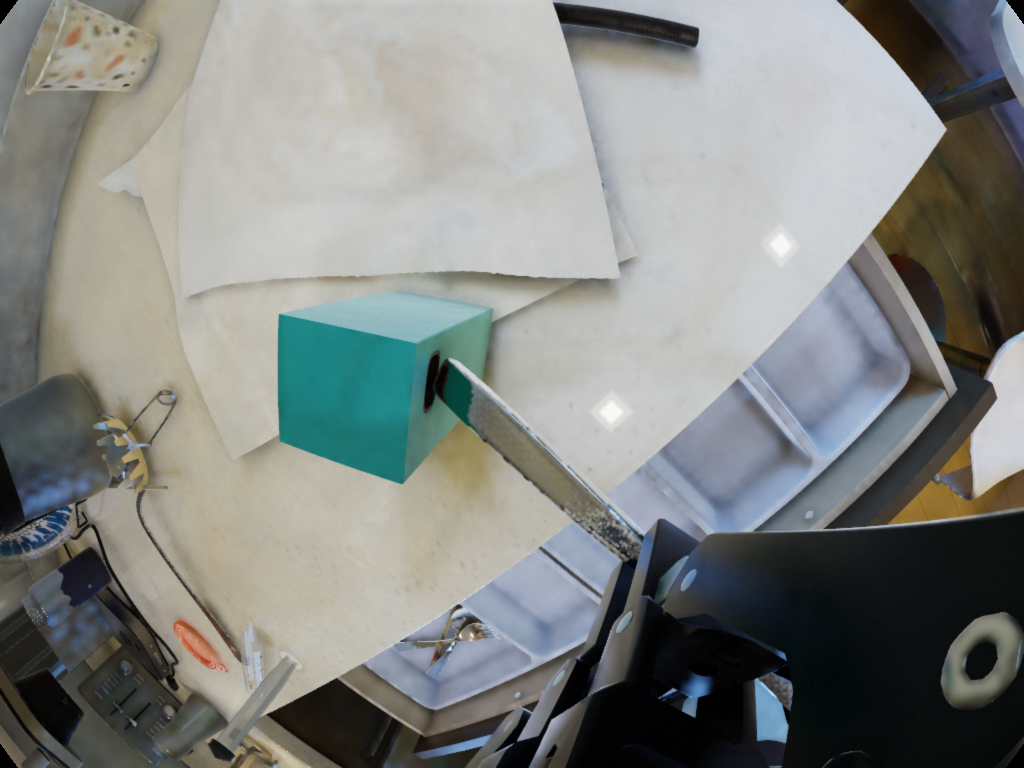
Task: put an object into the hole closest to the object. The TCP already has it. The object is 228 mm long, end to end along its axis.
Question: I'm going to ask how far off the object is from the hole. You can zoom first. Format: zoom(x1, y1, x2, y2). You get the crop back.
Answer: zoom(380, 280, 570, 470)
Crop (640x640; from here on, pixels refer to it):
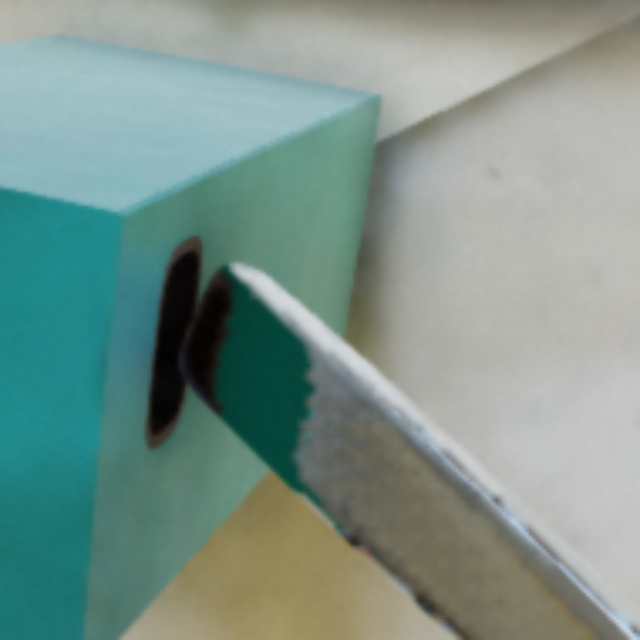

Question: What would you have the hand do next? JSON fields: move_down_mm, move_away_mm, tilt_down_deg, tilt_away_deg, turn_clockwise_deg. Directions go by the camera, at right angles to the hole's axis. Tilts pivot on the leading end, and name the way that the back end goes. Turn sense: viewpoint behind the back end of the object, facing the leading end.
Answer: {"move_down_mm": 4.1, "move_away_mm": -0.9, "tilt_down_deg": -24, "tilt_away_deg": 22, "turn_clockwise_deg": 0}
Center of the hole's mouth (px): (174, 343)
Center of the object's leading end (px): (203, 309)
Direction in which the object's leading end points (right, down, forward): [-0.67, -0.56, 0.48]
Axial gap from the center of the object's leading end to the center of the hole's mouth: 2.0 mm
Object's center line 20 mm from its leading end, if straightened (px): (390, 353)
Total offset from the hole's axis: 4.2 mm
